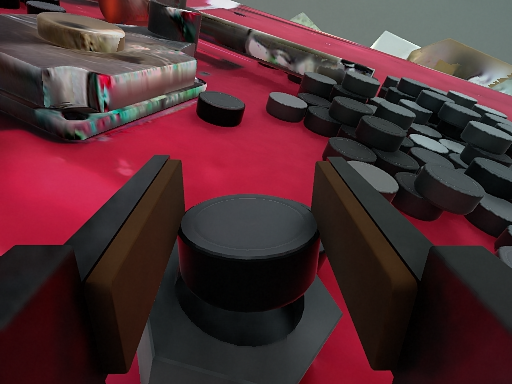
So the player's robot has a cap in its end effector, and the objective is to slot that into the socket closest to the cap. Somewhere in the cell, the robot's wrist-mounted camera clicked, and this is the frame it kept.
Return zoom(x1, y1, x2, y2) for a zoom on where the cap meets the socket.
zoom(60, 104, 340, 384)
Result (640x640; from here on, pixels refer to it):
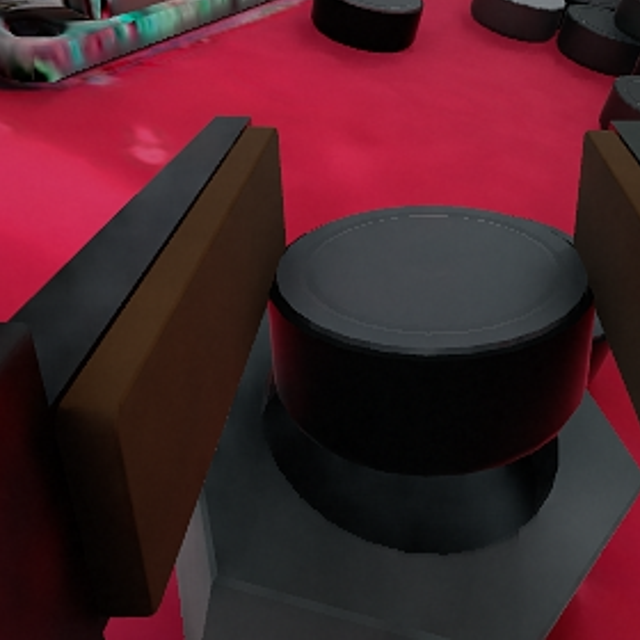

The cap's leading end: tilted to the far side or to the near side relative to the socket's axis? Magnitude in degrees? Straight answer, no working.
near side, 8°

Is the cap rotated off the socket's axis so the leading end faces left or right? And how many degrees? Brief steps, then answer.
Leading end at (431, 373)
10 mm back along its center line: (432, 296)
If it were straight, that would be at (454, 308)
The difference has a component of 25.6 px left
At about 9.28 px/mm, that's 25.6 / 9.28 = 2.8 mm
Its top leans asin(2.8 / 10) = 16° that way, so its leading end points right
Answer: right, 16°
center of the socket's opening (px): (415, 410)
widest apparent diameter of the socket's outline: 306 px
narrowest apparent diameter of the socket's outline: 236 px
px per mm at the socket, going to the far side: 6.5
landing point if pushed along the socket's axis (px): (418, 409)
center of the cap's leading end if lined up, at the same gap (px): (428, 374)
